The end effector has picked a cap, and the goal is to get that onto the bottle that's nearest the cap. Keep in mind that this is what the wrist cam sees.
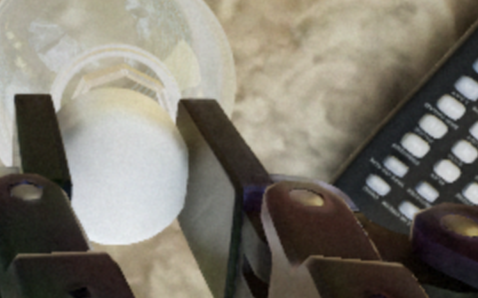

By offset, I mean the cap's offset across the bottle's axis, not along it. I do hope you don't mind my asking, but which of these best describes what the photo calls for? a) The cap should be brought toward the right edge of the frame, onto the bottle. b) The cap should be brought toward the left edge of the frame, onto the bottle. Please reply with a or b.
a
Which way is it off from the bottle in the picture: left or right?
Left
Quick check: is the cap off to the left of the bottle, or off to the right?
It's off to the left.
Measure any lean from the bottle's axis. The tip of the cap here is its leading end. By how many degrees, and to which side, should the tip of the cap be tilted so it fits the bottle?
5° to the right
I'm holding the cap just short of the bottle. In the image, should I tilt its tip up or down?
Down
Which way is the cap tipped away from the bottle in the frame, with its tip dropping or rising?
rising
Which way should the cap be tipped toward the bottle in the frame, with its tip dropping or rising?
dropping
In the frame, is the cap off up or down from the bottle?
down
